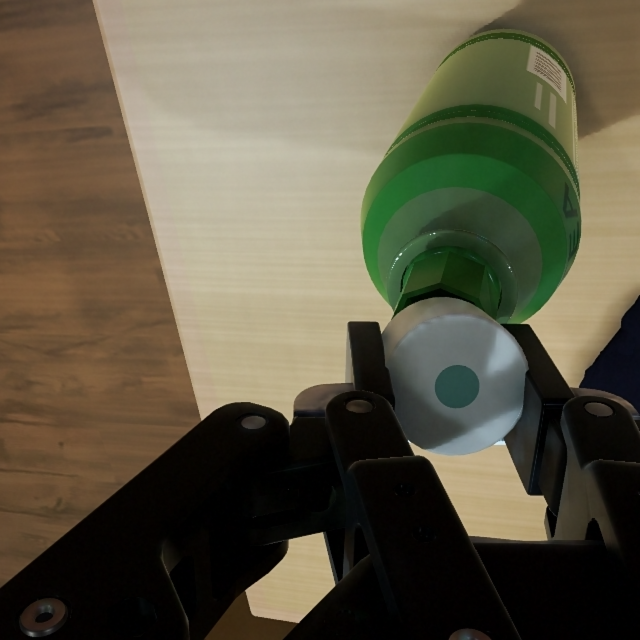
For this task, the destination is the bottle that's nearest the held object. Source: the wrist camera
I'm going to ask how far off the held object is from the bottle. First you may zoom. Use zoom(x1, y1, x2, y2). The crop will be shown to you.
zoom(300, 230, 530, 460)
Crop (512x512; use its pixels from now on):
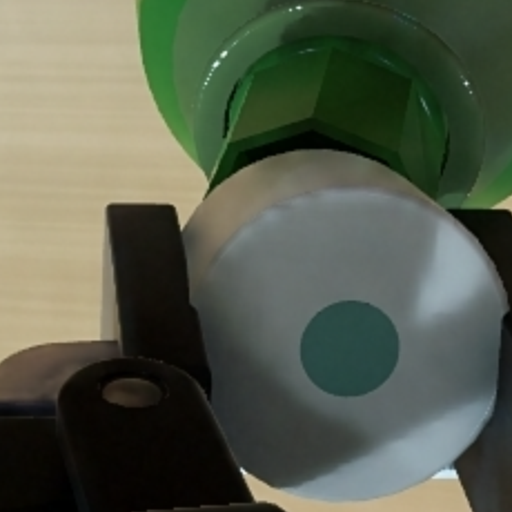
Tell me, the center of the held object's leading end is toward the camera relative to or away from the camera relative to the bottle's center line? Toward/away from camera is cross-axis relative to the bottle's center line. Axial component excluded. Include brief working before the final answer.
Leading end at (310, 292), bottle at (312, 219)
Gap along the axis ≈ 9.8 mm
Pushed straight on, it lands at (322, 241)
Its miss has a component of 18.7 px away from the camera
Scale that way ≈ 7.9 px/mm
Offset = 18.7 / 7.9 = 2.4 mm
Final answer: Away
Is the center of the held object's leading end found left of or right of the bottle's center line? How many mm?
Right, 1.7 mm
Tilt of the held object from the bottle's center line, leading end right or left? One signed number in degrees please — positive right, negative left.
-13
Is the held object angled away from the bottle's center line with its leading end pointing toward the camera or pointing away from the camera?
Away
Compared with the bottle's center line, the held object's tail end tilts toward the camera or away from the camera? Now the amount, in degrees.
Toward, 23°
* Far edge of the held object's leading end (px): (288, 431)
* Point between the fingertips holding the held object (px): (298, 292)
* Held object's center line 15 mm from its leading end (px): (337, 332)
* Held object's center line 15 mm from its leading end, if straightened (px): (288, 379)
